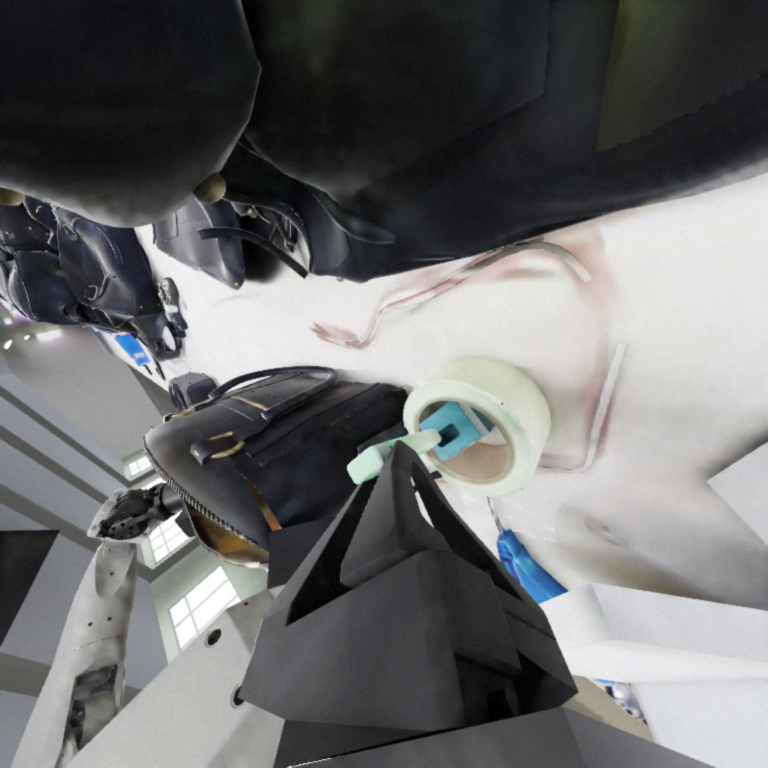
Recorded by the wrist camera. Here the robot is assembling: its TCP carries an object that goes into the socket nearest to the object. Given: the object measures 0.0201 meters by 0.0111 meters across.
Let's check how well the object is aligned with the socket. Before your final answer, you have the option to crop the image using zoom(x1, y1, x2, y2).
zoom(390, 380, 490, 480)
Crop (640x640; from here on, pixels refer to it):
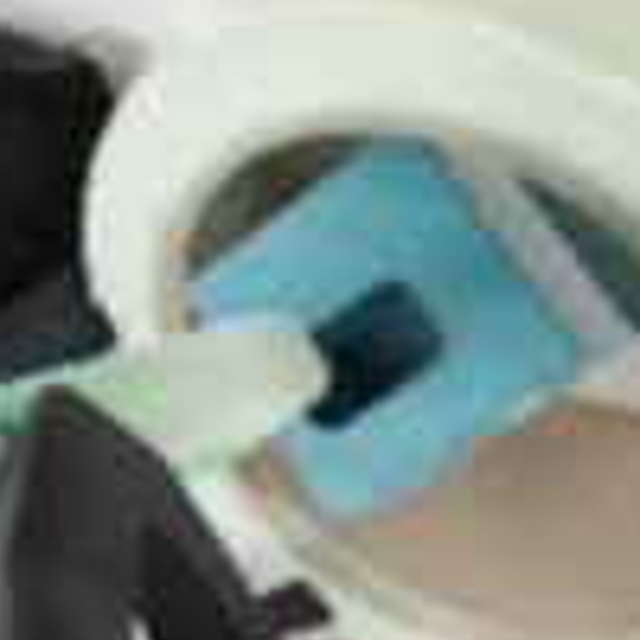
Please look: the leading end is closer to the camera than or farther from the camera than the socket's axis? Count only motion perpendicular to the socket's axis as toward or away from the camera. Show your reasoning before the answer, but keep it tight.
Leading end at [247, 388], socket at [359, 355]
Gap along the axis ≈ 21.0 mm
Pushed straight in, it lands at [310, 375]
Its miss has a component of 52.1 px farther from the camera
Scale that way ≈ 7.51 px/mm
Offset = 52.1 / 7.51 = 6.9 mm
Answer: Farther
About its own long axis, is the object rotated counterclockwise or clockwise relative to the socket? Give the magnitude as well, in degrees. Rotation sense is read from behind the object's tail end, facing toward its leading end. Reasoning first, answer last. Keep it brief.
Across its leading end, its midline runs from [219, 348] to [275, 428]
Matched to the socket, that would run from [219, 348] to [274, 429]
So it's rolled about 1° counterclockwise
Answer: 1° counterclockwise
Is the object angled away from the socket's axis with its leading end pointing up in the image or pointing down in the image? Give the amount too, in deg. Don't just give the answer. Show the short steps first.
Leading end at [247, 388]
30 mm back along its center line: [146, 427]
If it were straight, that would be at [132, 411]
The difference has a component of 18.0 px down in the image
At about 10.17 px/mm, that's 18.0 / 10.17 = 1.8 mm
Its tail end leans asin(1.8 / 30) = 3° that way, so its leading end points up in the image
Answer: 3° up
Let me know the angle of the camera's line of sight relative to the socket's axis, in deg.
19
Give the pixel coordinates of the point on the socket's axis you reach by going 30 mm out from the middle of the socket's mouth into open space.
[270, 372]
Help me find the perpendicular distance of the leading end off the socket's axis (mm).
7.0
